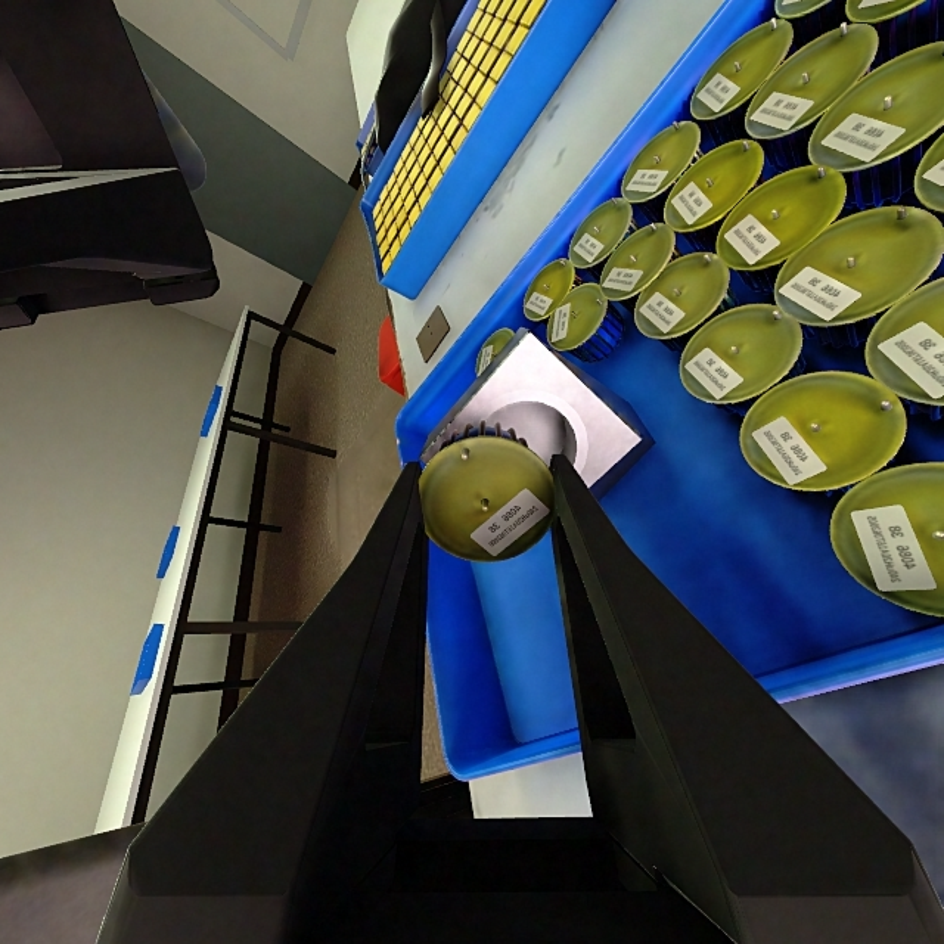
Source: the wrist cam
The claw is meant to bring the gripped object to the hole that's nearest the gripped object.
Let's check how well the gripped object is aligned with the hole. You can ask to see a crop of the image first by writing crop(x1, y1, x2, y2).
crop(360, 290, 690, 620)
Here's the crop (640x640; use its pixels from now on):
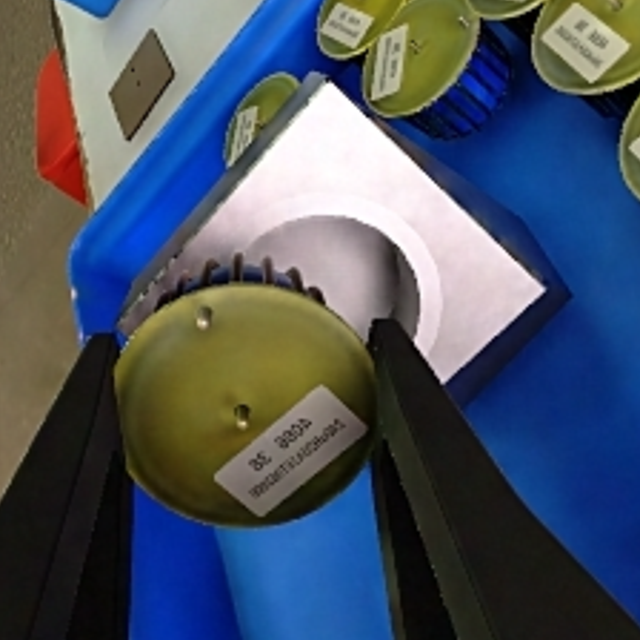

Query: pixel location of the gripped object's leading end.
[241, 337]

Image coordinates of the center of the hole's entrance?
[319, 314]

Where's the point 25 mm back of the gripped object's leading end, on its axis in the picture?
[244, 411]

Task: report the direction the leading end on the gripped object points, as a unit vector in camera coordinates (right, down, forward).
[0.02, -0.41, 0.91]

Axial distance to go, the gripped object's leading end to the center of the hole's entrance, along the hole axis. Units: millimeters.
8.1 mm

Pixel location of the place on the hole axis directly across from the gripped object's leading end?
[324, 331]

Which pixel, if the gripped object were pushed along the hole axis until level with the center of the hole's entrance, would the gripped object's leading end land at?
[241, 320]

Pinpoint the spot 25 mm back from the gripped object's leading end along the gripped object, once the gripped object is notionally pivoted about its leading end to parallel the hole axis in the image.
[242, 406]

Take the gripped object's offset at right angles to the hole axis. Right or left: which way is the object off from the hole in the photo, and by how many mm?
Left, 13.4 mm

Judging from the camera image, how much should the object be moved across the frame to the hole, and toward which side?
13.4 mm toward the right

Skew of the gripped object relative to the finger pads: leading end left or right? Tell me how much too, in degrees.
Left, 0.1 degrees

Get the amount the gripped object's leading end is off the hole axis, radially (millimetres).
13.5 mm
